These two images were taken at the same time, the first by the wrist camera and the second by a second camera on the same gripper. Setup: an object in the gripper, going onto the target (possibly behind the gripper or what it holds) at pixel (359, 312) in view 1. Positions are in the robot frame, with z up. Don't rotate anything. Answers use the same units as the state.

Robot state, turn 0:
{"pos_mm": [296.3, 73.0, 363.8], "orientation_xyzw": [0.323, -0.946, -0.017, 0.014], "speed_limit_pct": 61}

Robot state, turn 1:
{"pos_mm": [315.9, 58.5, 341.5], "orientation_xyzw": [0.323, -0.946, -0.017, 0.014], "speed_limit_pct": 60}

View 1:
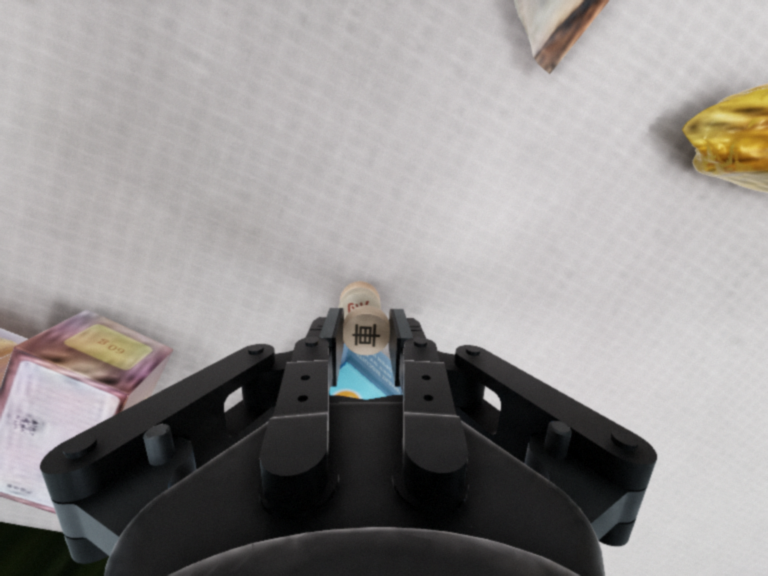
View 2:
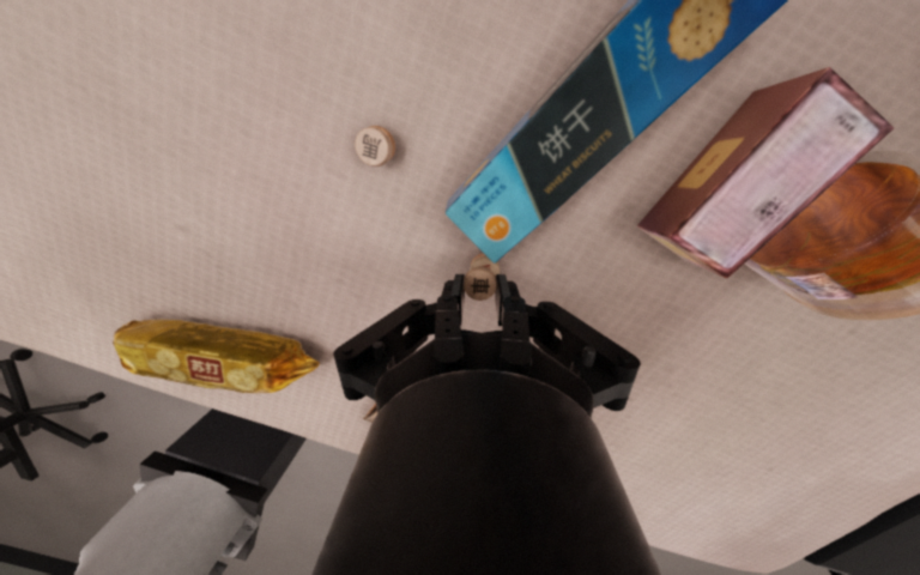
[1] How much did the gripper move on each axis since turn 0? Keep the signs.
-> [19.6, -14.5, -22.3]
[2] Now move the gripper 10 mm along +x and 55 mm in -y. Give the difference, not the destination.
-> [10.0, -55.0, 0.0]
